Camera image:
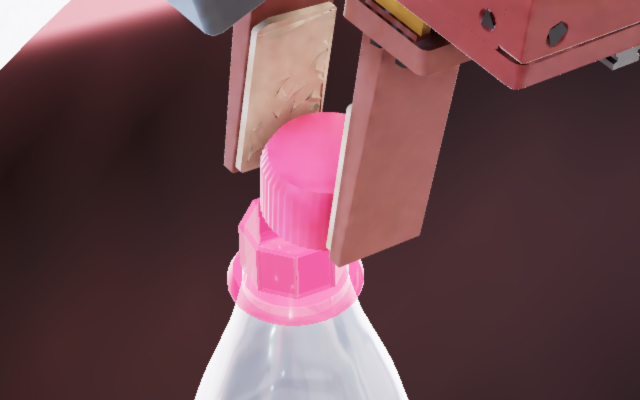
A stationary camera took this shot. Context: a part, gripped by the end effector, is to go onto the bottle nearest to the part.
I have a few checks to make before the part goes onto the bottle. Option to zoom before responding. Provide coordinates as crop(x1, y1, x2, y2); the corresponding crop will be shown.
crop(190, 70, 510, 390)
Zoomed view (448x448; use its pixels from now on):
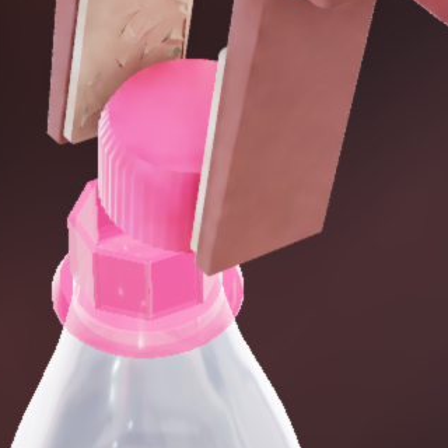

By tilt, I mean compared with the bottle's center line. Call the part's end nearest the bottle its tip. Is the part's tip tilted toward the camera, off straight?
No.

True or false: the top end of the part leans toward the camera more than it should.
True

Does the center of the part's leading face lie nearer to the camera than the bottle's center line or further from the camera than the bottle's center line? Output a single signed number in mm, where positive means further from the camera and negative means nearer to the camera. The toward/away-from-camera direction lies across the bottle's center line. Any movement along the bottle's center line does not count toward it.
-2

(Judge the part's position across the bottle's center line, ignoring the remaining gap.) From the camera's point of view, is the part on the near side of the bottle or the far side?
The near side.

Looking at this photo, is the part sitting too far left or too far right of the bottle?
It's sitting too far right.

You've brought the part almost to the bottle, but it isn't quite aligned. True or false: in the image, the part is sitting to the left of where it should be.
False

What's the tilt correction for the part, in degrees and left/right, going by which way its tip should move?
2° right

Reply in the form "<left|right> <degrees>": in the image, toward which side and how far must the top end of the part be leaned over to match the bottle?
left 2

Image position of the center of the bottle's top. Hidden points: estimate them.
[144, 213]

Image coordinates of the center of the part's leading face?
[192, 188]

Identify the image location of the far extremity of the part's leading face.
[189, 125]

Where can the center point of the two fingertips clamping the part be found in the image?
[183, 176]

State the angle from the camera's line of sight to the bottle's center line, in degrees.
49 degrees

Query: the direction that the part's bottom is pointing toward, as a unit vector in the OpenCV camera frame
[-0.02, 0.73, 0.68]

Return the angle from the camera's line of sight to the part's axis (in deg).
47 degrees

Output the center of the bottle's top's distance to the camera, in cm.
58.8 cm

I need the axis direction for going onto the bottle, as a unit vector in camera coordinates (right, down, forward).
[0.03, 0.76, 0.64]

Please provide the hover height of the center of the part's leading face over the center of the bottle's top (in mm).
6 mm

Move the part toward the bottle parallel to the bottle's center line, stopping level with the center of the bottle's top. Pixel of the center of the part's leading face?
[193, 218]

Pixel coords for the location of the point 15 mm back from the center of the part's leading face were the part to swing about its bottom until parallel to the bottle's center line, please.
[189, 116]
